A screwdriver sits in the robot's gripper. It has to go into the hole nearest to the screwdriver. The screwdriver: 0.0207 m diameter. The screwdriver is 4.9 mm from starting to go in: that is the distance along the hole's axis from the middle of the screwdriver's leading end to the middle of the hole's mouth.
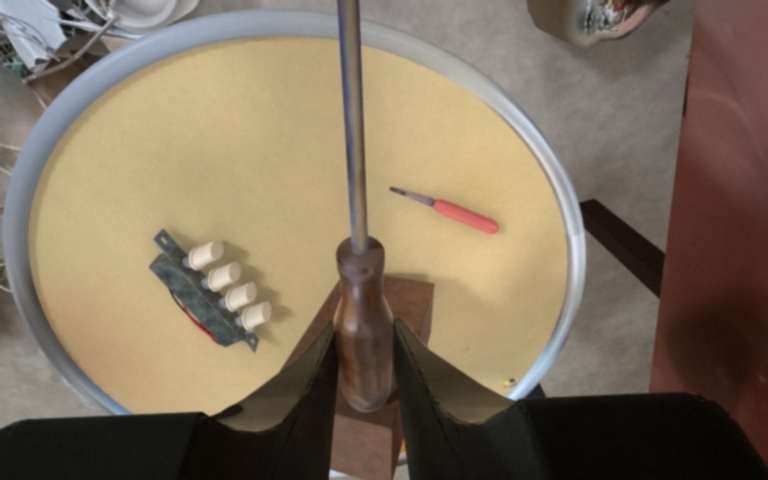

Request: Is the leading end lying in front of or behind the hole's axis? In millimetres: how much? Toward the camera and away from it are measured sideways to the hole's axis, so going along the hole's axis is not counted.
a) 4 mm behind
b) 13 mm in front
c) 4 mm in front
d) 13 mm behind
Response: b
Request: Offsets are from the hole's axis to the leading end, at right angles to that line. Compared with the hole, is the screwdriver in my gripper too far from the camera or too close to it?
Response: It's too close to the camera.
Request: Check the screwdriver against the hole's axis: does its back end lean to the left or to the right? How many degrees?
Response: 0°
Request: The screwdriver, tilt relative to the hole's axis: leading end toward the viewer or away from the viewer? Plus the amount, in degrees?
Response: 11° away
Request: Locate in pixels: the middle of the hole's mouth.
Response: [371, 377]
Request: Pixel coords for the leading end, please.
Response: [367, 393]
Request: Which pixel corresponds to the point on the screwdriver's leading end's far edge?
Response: [366, 373]
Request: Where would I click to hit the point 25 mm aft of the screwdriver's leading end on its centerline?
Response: [365, 361]
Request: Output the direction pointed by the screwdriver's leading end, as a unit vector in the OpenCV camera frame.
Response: [-0.01, 0.75, 0.66]
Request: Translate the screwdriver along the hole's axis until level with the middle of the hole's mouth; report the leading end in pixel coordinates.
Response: [367, 400]
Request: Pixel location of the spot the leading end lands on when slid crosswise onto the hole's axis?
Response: [371, 369]
